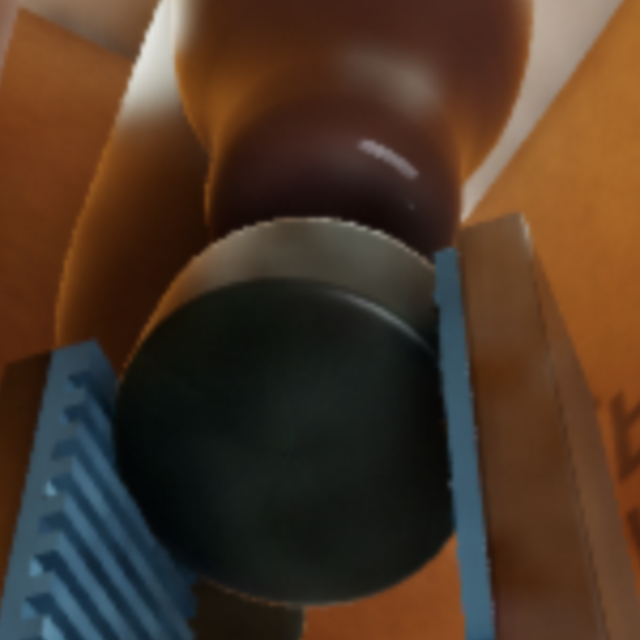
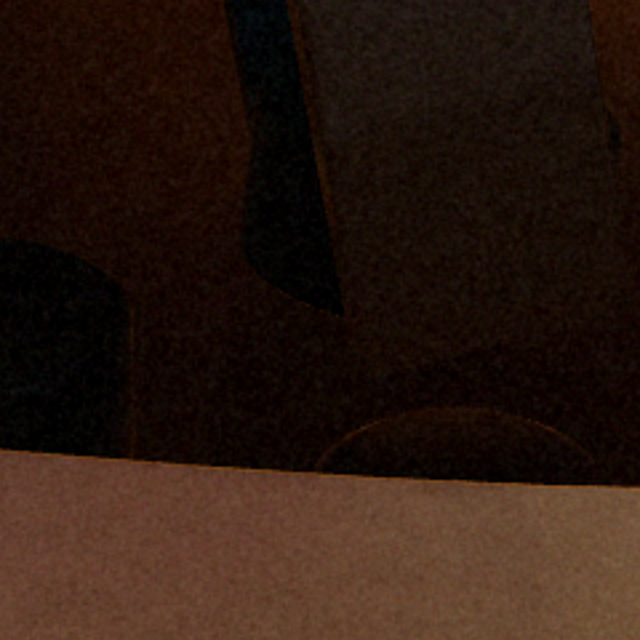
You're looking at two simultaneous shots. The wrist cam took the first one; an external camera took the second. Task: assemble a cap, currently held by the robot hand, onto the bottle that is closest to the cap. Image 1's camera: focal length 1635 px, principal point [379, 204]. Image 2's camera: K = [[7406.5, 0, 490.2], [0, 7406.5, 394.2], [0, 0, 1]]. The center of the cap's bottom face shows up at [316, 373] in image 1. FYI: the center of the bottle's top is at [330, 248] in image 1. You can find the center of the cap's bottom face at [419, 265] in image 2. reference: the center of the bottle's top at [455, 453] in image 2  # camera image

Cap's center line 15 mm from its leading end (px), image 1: [291, 455]
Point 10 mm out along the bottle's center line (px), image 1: [326, 300]
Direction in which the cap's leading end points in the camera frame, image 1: [0.11, -0.36, 0.93]
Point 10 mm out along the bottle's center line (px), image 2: [455, 351]
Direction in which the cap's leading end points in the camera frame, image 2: [-0.13, 0.91, 0.39]
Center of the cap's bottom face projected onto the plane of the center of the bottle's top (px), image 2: [420, 448]
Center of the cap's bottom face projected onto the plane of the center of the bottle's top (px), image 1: [325, 276]
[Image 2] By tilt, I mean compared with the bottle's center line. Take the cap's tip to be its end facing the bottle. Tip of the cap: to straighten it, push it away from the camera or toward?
Away
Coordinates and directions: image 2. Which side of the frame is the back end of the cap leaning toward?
Right
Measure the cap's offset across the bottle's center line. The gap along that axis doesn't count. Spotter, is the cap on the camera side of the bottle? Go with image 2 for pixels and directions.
No
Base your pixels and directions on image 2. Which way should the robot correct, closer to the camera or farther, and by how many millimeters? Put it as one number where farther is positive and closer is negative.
-1 mm
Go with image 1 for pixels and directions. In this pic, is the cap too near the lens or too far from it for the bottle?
Too far
